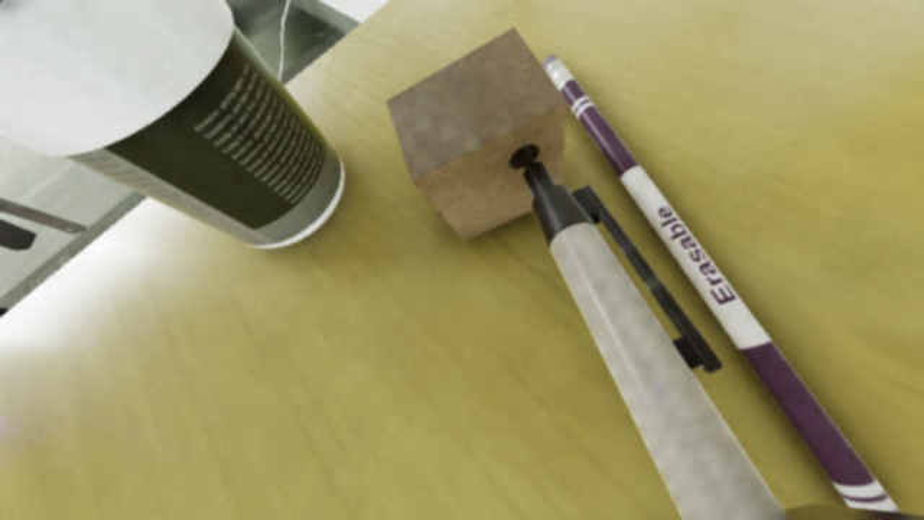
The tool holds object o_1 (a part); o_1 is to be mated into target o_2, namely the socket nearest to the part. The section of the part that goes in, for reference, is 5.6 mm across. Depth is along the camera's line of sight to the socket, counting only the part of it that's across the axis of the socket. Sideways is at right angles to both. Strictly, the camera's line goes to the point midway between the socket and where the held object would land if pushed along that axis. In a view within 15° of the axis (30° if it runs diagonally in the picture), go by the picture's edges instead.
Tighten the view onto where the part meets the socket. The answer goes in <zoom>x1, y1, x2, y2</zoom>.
<zoom>420, 60, 630, 270</zoom>
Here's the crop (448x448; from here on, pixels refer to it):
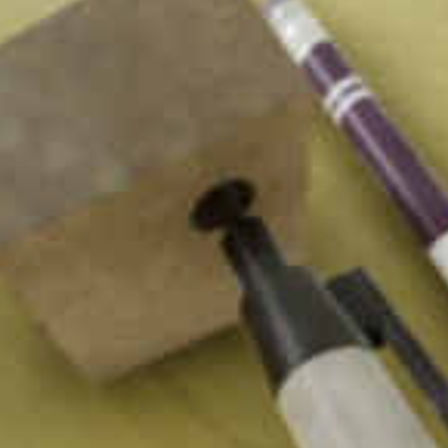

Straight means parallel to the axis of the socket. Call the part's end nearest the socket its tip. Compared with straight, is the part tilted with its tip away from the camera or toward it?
It's tilted with its tip away from the camera.

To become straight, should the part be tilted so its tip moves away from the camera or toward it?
It should be tilted so its tip moves toward the camera.

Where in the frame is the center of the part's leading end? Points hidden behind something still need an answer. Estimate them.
(241, 234)

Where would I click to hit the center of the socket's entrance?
(222, 207)

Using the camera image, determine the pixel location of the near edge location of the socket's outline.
(212, 188)

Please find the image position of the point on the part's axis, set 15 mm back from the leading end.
(290, 319)

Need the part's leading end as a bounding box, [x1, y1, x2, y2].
[218, 212, 265, 254]

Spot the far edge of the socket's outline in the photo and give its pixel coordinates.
(232, 224)

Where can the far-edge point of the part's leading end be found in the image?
(250, 250)

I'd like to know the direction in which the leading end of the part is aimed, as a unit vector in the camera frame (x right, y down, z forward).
[-0.18, -0.77, 0.61]

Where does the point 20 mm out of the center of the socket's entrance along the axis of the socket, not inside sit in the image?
(295, 338)

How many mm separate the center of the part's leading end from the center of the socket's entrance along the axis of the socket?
6.0 mm
